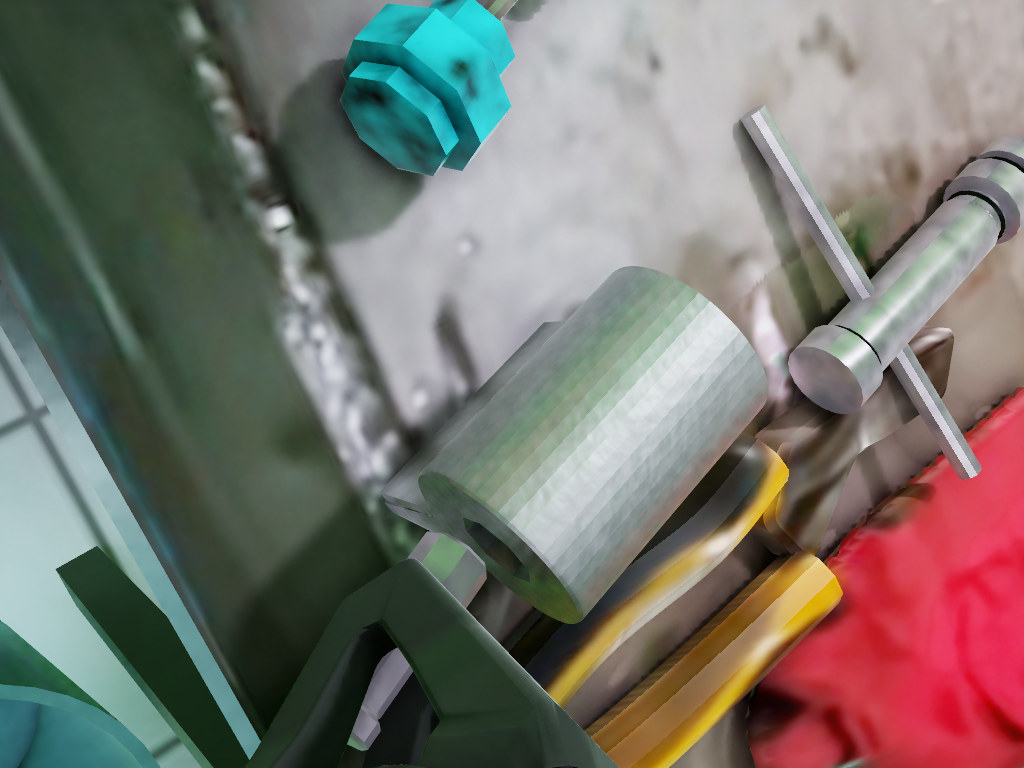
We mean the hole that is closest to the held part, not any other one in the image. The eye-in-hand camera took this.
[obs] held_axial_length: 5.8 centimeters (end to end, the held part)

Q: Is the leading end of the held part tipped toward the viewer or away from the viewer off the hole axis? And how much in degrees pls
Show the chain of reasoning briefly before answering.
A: If it were straight, the held part would be seen about 79° from end-on
It's seen about 73° from end-on
Its tail end leans 79 - 73 = 6° toward the viewer, so its leading end points away from the viewer
Answer: 6° away

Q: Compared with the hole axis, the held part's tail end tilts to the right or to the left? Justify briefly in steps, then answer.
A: Leading end at [459, 551]
20 mm back along its center line: [386, 653]
If it were straight, that would be at [373, 645]
The difference has a component of 15.2 px to the right
At about 6.46 px/mm, that's 15.2 / 6.46 = 2.4 mm
Its tail end leans asin(2.4 / 20) = 7° that way, so its leading end points to the left
Answer: right

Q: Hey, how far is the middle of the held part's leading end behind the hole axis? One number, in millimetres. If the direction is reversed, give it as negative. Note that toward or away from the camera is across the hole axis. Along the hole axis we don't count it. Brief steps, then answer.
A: Leading end at [459, 551], hole at [496, 550]
Gap along the axis ≈ 3.4 mm
Pushed straight in, it lands at [473, 536]
Its miss has a component of 5.8 px away from the viewer
Scale that way ≈ 1.32 px/mm
Offset = 5.8 / 1.32 = 4.4 mm
Answer: +4.4

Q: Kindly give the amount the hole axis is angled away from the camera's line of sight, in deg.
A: 78

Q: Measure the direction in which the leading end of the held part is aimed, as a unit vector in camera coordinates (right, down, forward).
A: [0.54, -0.72, 0.43]

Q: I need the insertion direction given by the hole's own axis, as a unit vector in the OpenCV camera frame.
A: [0.66, -0.68, 0.32]

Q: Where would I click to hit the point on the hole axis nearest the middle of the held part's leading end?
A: [482, 566]

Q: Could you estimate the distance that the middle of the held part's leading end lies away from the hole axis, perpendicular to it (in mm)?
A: 6.1
